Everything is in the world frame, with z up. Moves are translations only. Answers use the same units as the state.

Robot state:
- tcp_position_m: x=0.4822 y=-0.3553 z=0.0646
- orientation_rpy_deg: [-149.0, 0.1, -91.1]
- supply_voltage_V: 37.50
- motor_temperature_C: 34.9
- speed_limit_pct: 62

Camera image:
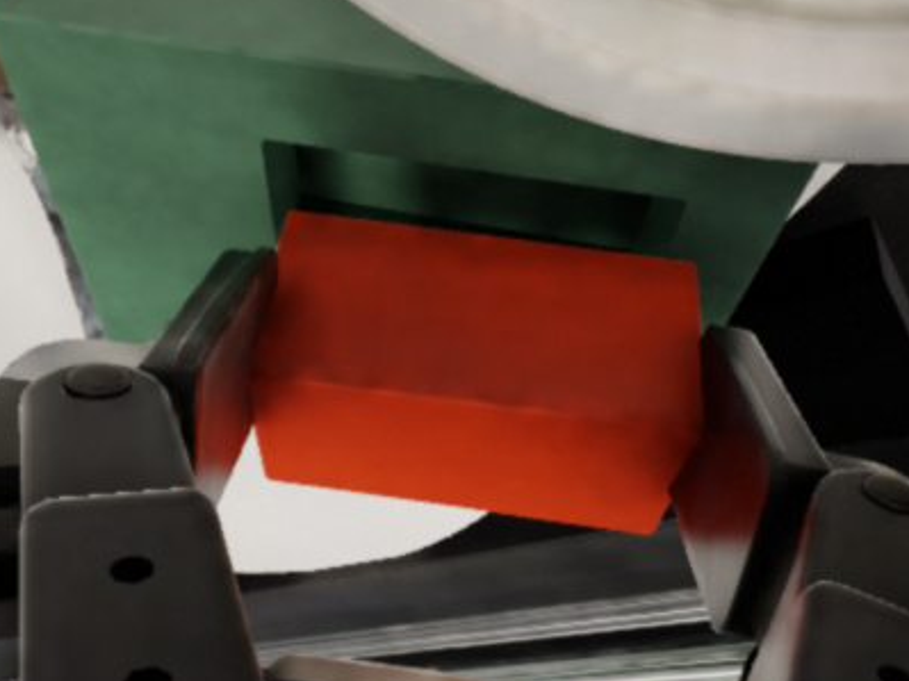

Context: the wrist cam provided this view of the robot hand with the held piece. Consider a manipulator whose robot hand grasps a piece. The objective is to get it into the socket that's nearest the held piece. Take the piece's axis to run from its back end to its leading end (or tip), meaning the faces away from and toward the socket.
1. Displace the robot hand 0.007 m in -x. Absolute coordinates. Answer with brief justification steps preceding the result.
Now at x=0.4822 y=-0.3553 z=0.0646
Move by x=-0.0070 y=0.0000 z=0.0000
x: 0.4822 - 0.0070 = 0.4752
y: -0.3553 + 0.0000 = -0.3553
z: 0.0646 + 0.0000 = 0.0646
Final answer: x=0.4752 y=-0.3553 z=0.0646
